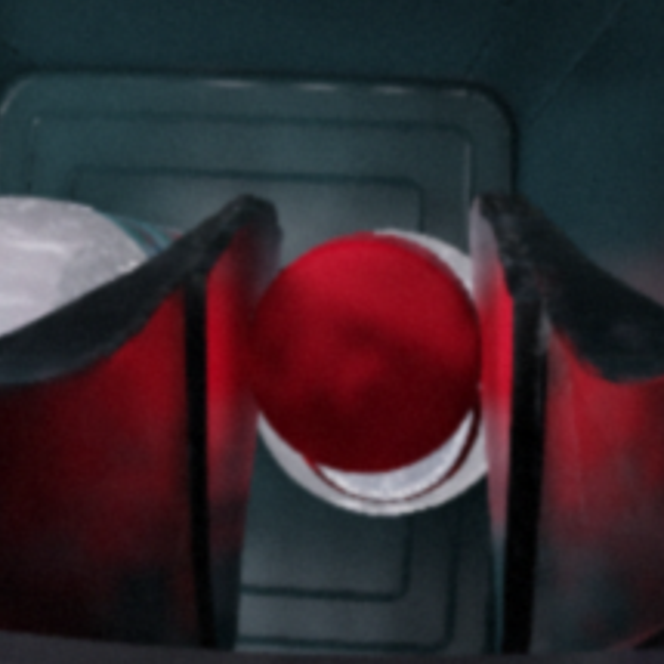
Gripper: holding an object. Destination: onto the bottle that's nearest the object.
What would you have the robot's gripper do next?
Tilt the object's tail end 4° right and 6° up in the image, pivoting on its leading end. Shift the object 1.9 mm right and 11.6 mm down in the image. Then guide it straight on.
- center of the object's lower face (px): (370, 343)
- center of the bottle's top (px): (384, 419)
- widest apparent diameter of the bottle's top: 168 px
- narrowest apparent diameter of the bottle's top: 163 px
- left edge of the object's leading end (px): (260, 341)
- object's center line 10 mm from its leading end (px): (363, 357)
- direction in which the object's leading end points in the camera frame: [0.00, -0.06, 1.00]

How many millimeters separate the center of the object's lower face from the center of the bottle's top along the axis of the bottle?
Hard to tell when looking along the axis: roughly 0 to 15 mm. A side view would help.
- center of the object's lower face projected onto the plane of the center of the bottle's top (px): (371, 341)
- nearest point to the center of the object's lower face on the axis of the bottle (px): (384, 425)
